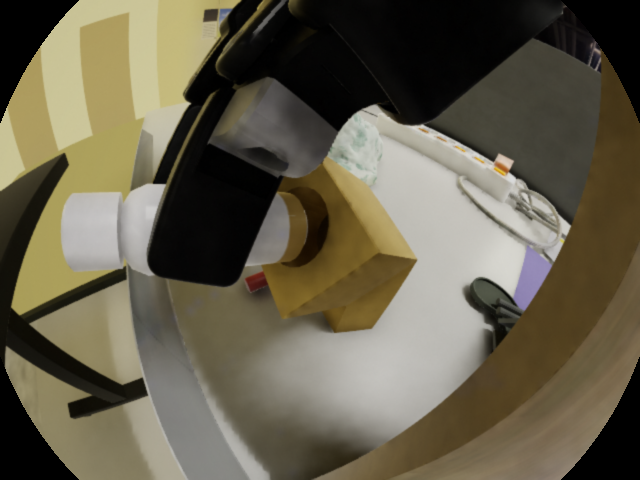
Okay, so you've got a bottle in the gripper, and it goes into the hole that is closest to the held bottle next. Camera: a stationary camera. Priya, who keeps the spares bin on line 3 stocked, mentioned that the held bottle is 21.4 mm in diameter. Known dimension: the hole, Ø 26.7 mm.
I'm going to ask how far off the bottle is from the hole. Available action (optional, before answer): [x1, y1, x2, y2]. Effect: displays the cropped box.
[0, 20, 350, 370]
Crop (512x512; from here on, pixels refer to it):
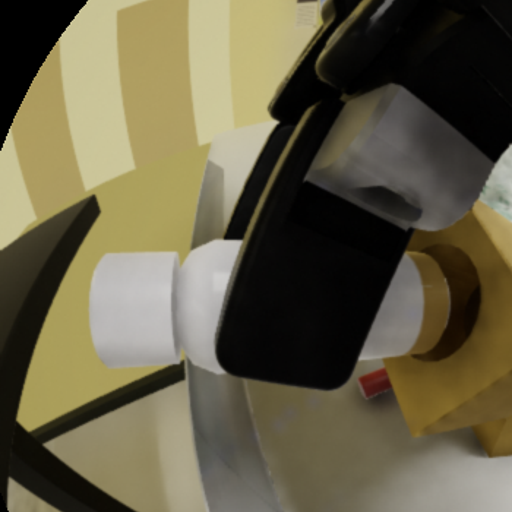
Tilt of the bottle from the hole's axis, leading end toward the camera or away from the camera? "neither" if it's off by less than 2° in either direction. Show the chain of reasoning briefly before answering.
If it were straight, the bottle would be seen about 45° from end-on
It's seen about 54° from end-on
Its rear end leans 54 - 45 = 9° away from the camera, so its leading end points toward the camera
Answer: toward
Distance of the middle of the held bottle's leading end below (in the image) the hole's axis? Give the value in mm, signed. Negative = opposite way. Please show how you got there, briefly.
Leading end at [423, 303], hole at [430, 301]
Gap along the axis ≈ 2.3 mm
Pushed straight in, it lands at [430, 304]
Its miss has a component of 3.1 px down in the image
Scale that way ≈ 4.5 px/mm
Offset = 3.1 / 4.5 = 0.7 mm
Answer: 0.7
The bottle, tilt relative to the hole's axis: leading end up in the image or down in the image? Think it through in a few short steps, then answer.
Leading end at [423, 303]
50 mm back along its center line: [173, 308]
If it were straight, that would be at [178, 250]
The difference has a component of 62.2 px down in the image
At about 6.86 px/mm, that's 62.2 / 6.86 = 9.1 mm
Its rear end leans asin(9.1 / 50) = 10° that way, so its leading end points up in the image
Answer: up
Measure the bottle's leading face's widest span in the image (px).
95
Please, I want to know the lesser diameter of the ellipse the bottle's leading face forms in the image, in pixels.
56
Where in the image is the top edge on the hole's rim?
[444, 243]
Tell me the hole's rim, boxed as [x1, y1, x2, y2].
[391, 243, 480, 362]
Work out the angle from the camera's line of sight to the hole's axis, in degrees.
44
